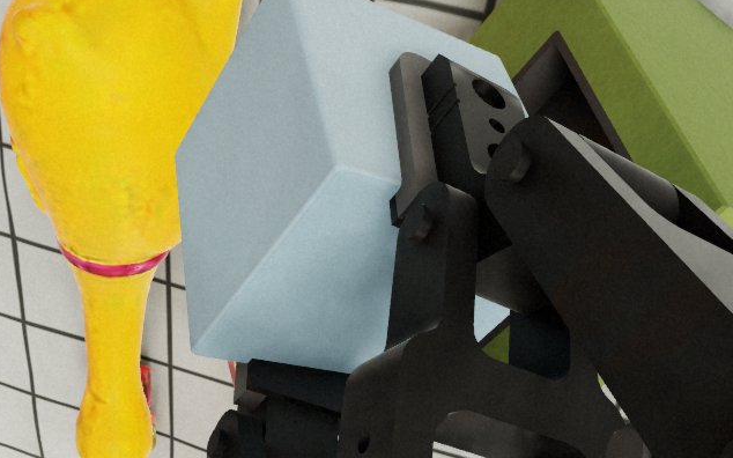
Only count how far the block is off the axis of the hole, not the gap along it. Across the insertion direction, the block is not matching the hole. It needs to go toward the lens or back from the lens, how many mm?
Back from the lens, 20.0 mm.

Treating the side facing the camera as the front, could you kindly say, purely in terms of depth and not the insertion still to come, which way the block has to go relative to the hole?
Toward the back

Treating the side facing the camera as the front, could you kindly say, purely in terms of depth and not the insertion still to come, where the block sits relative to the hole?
In front of it

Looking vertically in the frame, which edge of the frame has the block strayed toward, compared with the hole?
The bottom edge

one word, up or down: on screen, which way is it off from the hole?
down

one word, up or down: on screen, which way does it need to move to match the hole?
up
